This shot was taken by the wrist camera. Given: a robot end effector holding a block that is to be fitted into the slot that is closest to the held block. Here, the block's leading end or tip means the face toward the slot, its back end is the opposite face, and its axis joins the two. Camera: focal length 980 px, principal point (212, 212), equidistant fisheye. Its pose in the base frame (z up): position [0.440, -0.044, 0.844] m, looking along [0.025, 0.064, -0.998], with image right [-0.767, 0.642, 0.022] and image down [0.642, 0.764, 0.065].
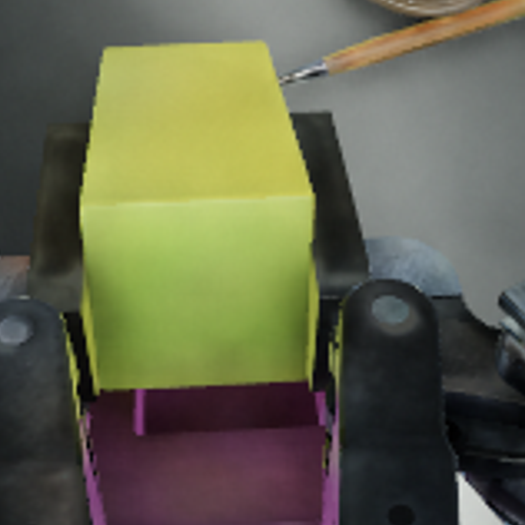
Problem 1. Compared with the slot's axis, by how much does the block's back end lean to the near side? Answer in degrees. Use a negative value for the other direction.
-6

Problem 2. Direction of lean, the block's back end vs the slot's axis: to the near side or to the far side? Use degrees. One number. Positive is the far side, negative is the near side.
6

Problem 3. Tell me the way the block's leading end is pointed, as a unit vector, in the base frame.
[0.56, 0.72, -0.42]

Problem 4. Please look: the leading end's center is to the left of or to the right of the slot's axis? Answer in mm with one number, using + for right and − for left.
-4.9

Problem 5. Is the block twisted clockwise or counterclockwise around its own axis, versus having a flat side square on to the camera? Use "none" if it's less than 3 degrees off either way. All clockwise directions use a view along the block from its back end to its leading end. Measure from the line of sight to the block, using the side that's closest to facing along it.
none

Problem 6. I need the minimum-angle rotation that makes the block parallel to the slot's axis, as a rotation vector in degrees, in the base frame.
[-5, 4, 0]

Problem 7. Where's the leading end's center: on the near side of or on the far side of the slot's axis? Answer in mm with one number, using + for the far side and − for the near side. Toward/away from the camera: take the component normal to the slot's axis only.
-0.5

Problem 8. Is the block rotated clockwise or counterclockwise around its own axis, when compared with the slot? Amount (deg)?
0 degrees
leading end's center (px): (195, 273)
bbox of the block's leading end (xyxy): [98, 186, 308, 393]
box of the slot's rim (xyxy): [134, 192, 340, 435]
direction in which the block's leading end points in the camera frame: [0.02, 0.88, 0.48]
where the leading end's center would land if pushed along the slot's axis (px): (197, 299)
